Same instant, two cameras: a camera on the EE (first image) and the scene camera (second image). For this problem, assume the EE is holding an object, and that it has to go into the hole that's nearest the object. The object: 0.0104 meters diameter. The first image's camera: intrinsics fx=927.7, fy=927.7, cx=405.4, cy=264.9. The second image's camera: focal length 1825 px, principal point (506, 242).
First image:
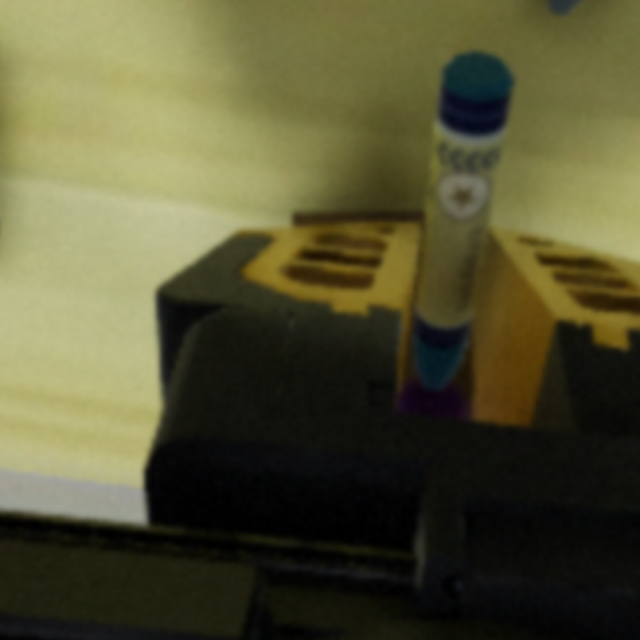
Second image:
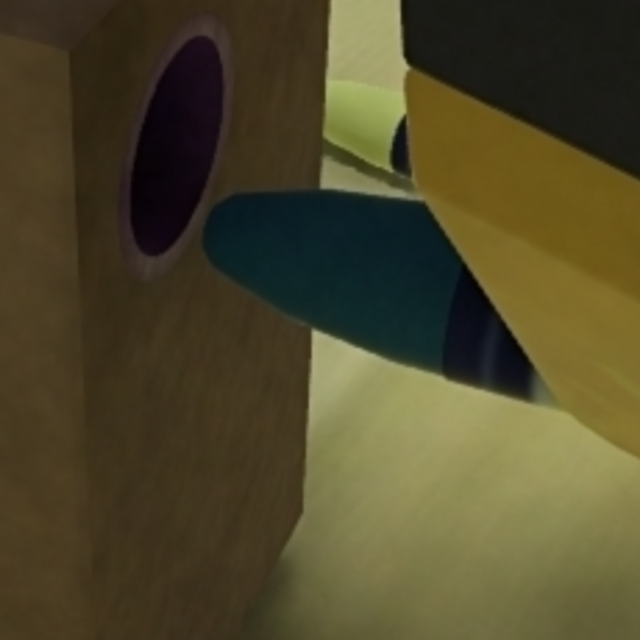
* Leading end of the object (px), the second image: (212, 227)
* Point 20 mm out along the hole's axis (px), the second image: (491, 226)
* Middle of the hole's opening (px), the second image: (179, 147)

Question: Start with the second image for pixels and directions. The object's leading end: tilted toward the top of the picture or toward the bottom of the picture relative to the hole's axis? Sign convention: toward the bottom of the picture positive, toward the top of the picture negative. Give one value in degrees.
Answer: 0

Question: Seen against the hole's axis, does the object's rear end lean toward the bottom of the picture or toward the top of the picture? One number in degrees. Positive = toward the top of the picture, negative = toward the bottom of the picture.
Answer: 0
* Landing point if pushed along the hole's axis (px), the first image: (432, 391)
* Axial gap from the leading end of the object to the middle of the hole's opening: 2.7 mm
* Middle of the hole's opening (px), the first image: (429, 411)
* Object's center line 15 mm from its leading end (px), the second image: (441, 289)
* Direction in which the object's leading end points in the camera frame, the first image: [-0.07, 0.69, 0.72]

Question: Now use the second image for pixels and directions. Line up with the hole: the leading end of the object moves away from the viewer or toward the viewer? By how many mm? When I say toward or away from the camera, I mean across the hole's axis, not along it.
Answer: Toward, 2.1 mm
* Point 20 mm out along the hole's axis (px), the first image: (437, 345)
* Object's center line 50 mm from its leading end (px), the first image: (461, 190)

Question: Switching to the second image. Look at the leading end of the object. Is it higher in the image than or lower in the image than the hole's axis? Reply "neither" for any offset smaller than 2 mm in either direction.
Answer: Lower

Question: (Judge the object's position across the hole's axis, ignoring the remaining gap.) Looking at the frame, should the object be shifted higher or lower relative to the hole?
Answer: Higher
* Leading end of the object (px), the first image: (433, 383)
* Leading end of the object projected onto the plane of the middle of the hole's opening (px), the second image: (172, 217)

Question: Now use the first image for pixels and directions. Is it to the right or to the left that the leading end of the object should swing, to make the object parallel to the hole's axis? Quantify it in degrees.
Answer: Right, 1°
